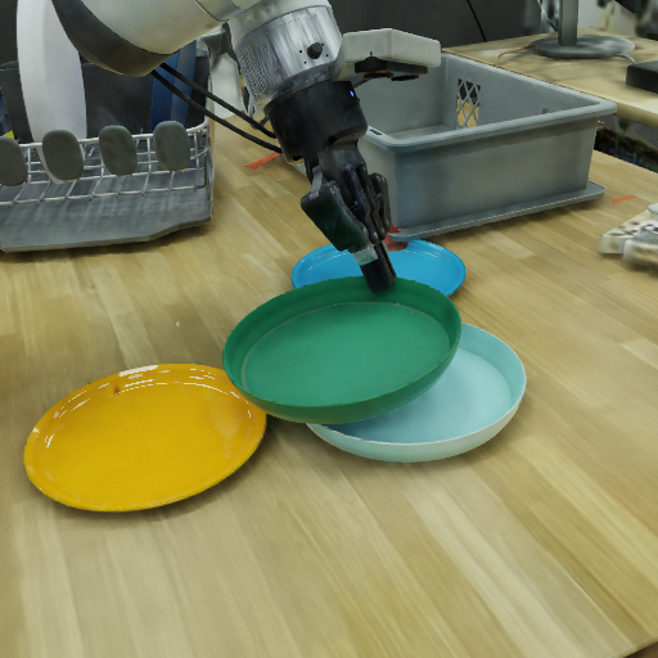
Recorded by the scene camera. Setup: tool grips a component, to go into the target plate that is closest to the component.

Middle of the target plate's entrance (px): (404, 370)
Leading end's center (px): (344, 357)
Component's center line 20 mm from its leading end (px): (340, 336)
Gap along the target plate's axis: 0.011 m
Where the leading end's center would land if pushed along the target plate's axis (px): (345, 369)

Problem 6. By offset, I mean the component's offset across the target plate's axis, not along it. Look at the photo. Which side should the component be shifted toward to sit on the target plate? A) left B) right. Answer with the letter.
B

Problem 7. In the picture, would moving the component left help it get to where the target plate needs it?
No

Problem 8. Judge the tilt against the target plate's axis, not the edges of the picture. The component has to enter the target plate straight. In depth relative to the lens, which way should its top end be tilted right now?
Away from the lens

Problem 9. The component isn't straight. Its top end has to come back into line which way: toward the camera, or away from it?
away
